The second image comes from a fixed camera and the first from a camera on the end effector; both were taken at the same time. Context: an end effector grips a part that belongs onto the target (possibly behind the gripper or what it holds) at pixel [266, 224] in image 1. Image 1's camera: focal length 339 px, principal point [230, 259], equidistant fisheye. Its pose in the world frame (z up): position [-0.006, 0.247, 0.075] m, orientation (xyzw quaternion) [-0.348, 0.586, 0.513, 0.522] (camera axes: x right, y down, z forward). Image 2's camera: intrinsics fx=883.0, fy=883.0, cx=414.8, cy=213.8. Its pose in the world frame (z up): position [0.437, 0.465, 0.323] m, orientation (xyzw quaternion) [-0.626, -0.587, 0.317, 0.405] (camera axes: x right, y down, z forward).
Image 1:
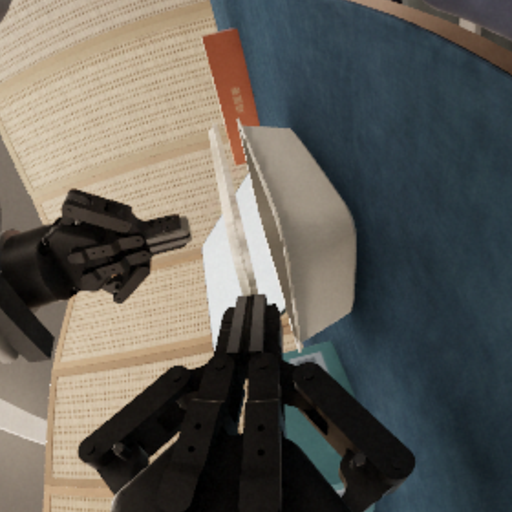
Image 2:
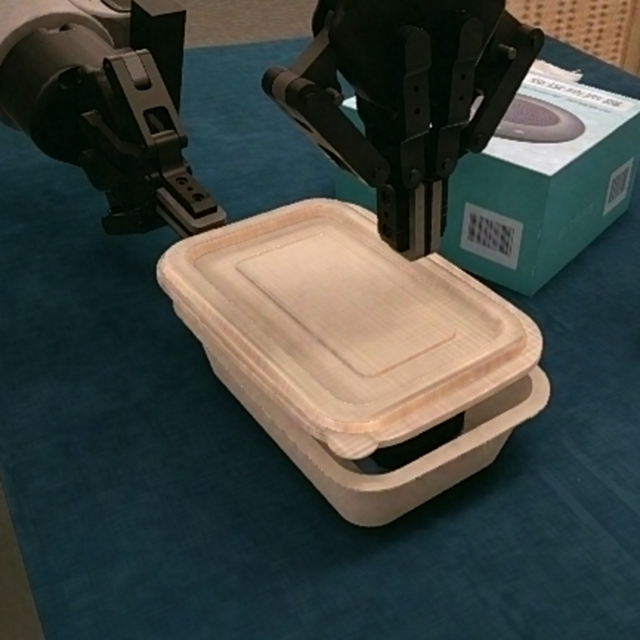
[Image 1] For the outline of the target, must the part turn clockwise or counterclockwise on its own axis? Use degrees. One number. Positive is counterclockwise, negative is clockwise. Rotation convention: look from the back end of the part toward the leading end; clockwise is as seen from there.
-1
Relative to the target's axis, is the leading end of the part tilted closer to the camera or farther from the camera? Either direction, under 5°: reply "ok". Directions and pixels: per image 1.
ok
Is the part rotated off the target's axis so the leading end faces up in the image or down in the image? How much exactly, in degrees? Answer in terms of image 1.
1° down
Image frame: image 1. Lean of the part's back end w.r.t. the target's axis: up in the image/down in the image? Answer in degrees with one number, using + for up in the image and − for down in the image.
1
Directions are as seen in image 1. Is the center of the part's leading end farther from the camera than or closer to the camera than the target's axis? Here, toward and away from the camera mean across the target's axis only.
Closer
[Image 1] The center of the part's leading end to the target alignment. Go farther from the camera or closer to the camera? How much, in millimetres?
7.2 mm farther
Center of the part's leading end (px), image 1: [242, 230]
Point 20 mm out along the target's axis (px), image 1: [241, 230]
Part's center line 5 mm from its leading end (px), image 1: [236, 232]
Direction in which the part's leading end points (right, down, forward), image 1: [0.97, -0.23, -0.05]
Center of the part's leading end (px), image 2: [341, 303]
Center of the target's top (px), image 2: [353, 337]
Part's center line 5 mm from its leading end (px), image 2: [341, 294]
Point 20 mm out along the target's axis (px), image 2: [355, 304]
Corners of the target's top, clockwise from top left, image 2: [151, 289], [351, 227], [578, 391], [357, 511]
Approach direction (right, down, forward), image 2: [-0.08, 0.88, 0.47]
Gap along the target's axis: 18.8 mm
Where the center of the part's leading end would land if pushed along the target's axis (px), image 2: [340, 334]
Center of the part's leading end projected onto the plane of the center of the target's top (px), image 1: [267, 224]
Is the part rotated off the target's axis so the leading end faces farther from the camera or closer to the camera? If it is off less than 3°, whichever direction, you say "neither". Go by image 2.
neither
